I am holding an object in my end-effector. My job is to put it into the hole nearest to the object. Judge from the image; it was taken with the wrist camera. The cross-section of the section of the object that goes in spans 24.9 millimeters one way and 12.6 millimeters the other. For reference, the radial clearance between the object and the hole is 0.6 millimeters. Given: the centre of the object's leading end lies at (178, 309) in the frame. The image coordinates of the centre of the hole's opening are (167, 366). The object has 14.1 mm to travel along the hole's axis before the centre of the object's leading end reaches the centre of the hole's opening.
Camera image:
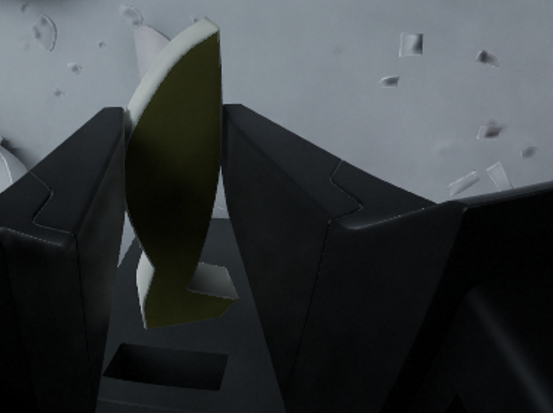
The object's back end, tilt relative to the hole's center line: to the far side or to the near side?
near side
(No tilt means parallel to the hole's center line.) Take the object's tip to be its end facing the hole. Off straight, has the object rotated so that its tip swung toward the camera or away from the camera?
Away from the camera
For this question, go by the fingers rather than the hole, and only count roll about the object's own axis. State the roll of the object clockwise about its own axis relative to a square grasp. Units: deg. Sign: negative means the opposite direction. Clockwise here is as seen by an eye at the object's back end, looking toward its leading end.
-8.5
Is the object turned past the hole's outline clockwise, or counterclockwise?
counterclockwise
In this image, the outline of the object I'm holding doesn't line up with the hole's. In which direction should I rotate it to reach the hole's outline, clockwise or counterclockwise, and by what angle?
Clockwise, 21.9°.
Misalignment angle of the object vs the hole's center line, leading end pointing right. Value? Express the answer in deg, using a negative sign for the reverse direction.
0.6
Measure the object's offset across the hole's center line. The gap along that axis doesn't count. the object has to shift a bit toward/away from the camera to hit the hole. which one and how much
toward, 3.0 mm
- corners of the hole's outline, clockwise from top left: (118, 342), (228, 353), (222, 391), (102, 376)
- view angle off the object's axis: 54.6 degrees
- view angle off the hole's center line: 50.9 degrees
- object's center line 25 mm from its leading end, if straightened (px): (182, 207)
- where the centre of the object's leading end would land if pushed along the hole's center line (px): (176, 359)
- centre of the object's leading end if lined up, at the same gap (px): (169, 317)
